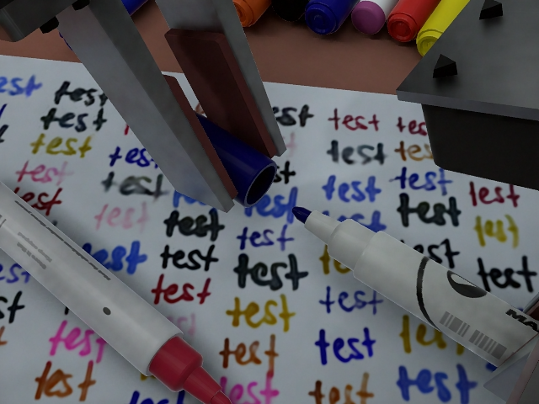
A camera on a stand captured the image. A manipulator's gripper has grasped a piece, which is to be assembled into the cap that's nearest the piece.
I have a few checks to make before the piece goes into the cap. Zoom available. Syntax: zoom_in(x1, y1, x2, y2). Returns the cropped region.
zoom_in(210, 130, 380, 300)
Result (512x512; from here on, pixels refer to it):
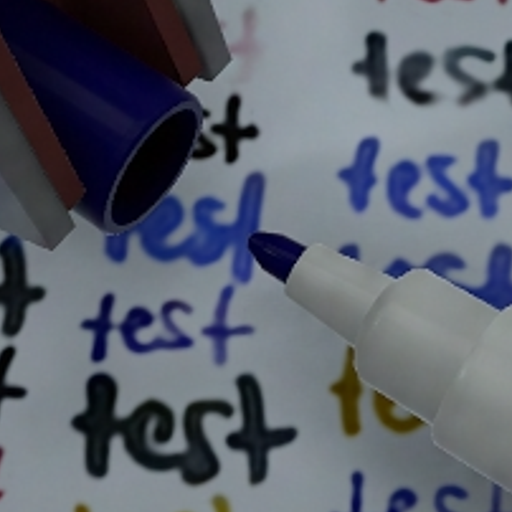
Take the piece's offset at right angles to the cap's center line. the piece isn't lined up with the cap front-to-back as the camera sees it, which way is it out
back, away from the camera
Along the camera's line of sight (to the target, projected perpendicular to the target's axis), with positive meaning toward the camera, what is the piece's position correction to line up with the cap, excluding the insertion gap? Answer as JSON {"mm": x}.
{"mm": 9.3}
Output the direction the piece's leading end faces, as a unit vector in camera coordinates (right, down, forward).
[-0.80, -0.49, 0.35]
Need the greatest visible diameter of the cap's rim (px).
137
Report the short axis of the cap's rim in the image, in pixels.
46
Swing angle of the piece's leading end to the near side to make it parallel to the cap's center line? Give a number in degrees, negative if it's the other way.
2
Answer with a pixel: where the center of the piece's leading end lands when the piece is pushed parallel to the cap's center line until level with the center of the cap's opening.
(177, 188)
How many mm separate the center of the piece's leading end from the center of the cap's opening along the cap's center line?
9.2 mm
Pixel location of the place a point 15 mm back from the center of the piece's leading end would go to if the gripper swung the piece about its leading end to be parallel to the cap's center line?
(367, 317)
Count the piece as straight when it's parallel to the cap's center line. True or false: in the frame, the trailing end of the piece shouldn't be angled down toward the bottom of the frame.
False
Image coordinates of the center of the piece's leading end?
(247, 236)
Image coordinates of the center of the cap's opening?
(154, 167)
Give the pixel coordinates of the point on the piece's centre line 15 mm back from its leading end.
(370, 310)
